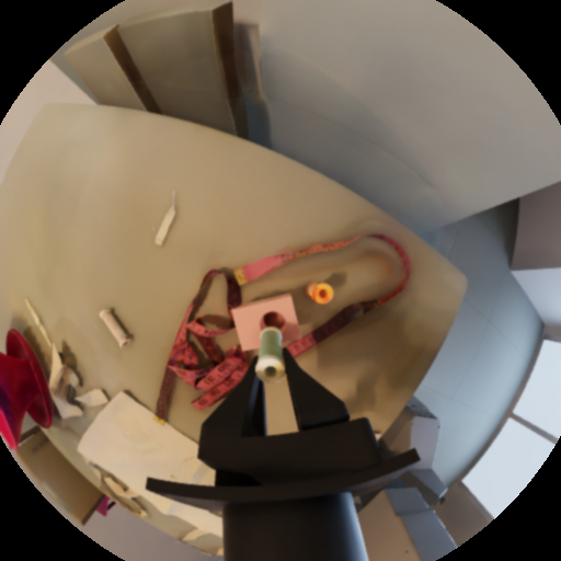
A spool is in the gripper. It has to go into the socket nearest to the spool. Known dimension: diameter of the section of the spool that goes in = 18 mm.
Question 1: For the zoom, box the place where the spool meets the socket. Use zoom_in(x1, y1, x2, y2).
zoom_in(210, 270, 320, 380)
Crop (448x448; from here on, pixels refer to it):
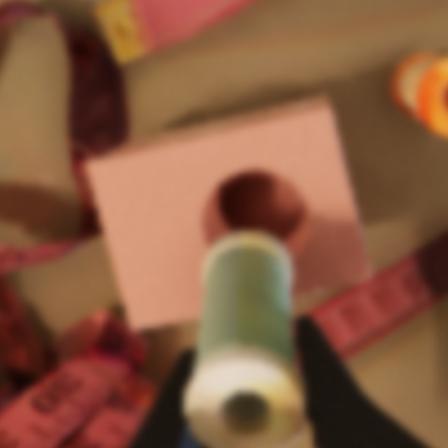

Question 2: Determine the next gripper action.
Swing the spool's tail end 3.4 deg left and 8.9 deg up in the image, pivoting on its leading end. Move the spool 7.5 mm up in the image. Then push it straight in.
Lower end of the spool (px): (247, 269)
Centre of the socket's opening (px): (255, 222)
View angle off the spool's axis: 22.4 deg
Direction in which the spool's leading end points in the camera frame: [-0.03, -0.14, 0.99]
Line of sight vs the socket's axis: 11.1 deg

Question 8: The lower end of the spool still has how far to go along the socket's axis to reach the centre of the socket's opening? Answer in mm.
Hard to tell from nearly end-on: probably 0 to 20 mm. A side view would help.
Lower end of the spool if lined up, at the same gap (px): (251, 234)
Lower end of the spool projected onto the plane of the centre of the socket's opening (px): (251, 256)
